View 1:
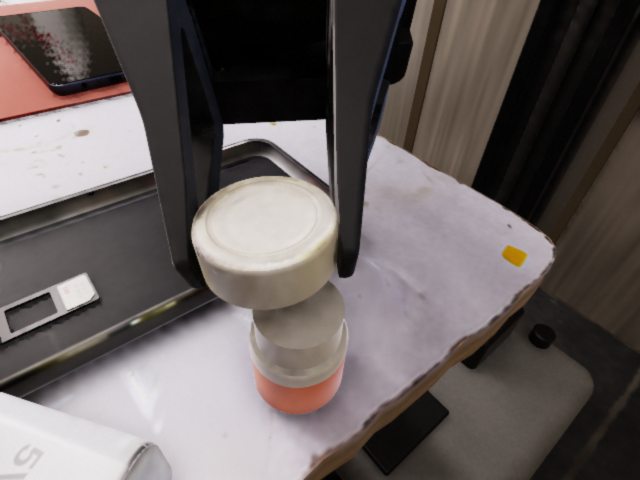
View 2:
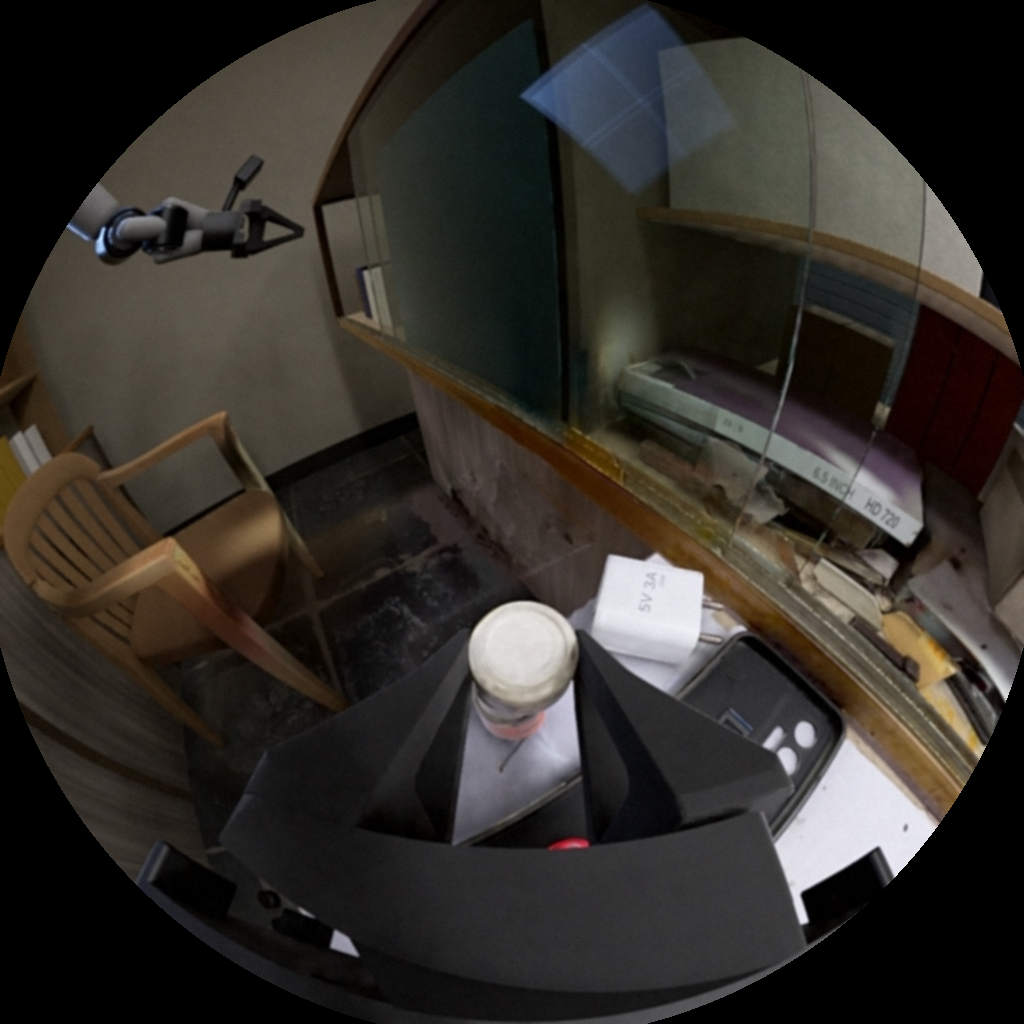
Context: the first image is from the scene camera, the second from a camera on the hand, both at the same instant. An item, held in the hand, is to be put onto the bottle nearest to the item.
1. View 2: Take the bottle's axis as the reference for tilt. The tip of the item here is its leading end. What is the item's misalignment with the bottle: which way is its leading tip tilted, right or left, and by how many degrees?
Left, 3 degrees

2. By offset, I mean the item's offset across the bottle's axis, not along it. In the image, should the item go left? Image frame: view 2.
Yes

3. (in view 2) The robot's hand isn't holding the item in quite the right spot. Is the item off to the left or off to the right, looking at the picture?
It's off to the right.

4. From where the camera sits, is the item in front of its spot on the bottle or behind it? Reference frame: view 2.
in front

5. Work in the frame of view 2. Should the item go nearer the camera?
No

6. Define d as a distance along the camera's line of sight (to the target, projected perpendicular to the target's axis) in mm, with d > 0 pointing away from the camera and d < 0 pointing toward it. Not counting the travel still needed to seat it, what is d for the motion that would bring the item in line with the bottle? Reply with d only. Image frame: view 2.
4
